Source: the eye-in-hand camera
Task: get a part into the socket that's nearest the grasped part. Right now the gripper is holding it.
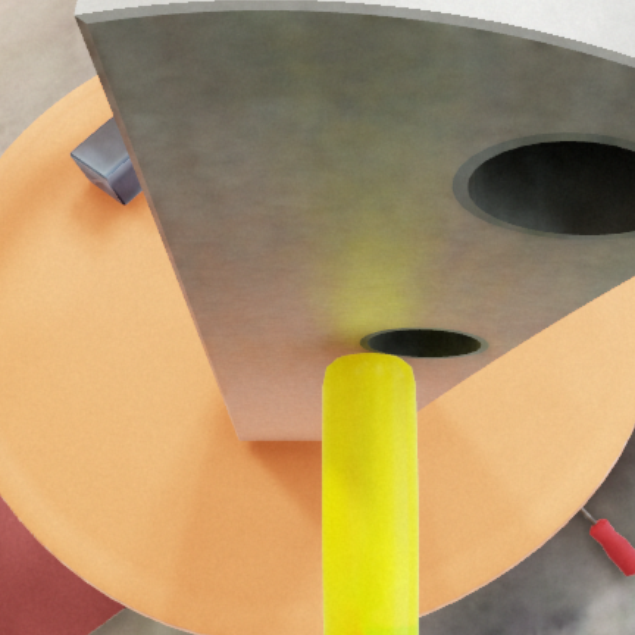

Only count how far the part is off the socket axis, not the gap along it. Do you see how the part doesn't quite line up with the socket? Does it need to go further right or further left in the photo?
It needs to go further right.
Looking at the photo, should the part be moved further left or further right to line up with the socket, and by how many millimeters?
Further right, 9.3 mm
